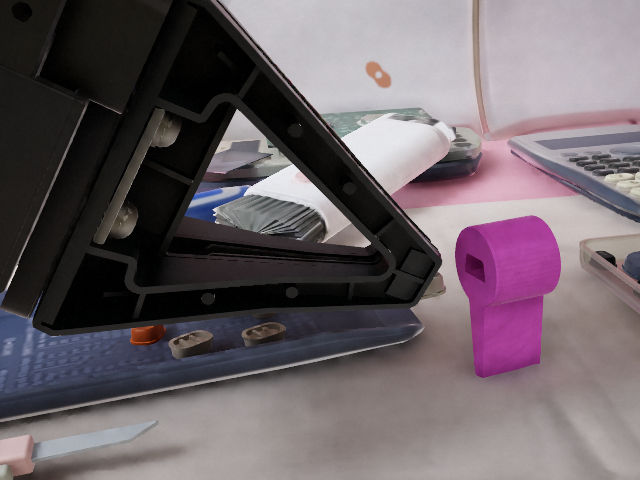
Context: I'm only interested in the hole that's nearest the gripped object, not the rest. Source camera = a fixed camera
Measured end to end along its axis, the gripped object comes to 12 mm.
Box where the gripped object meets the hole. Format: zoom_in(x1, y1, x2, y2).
zoom_in(410, 220, 510, 320)
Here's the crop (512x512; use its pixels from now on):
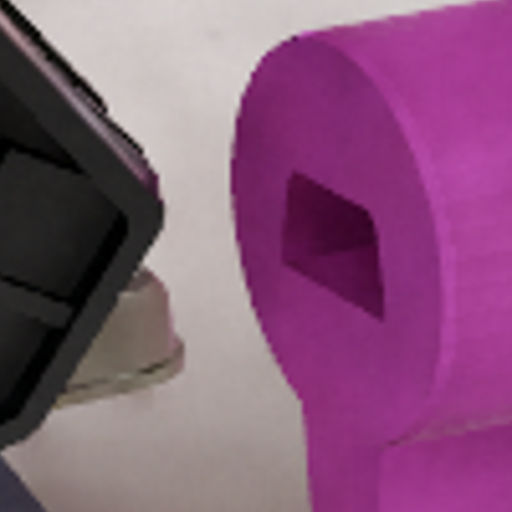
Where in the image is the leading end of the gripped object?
(166, 300)
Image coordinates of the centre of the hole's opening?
(331, 241)
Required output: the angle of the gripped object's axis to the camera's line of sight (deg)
65
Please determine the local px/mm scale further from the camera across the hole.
10.5
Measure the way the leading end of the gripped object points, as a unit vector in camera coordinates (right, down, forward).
[0.94, -0.19, 0.28]
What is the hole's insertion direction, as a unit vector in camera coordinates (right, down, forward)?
[0.94, -0.16, 0.29]
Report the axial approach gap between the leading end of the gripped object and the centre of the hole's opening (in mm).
6.2
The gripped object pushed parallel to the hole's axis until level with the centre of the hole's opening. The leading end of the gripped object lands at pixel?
(285, 277)
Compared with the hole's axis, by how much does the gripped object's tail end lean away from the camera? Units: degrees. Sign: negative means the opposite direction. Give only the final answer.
1
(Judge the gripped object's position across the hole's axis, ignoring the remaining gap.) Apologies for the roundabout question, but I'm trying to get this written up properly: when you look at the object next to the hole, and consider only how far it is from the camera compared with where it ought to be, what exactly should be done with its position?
Move it closer to the camera
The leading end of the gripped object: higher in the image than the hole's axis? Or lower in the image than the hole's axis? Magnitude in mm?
1.2 mm lower
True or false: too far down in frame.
True
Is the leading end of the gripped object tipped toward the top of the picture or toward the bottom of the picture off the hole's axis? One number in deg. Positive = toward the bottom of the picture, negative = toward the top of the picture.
-1
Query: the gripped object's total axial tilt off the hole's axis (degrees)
2
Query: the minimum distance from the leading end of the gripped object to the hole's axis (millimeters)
5.3
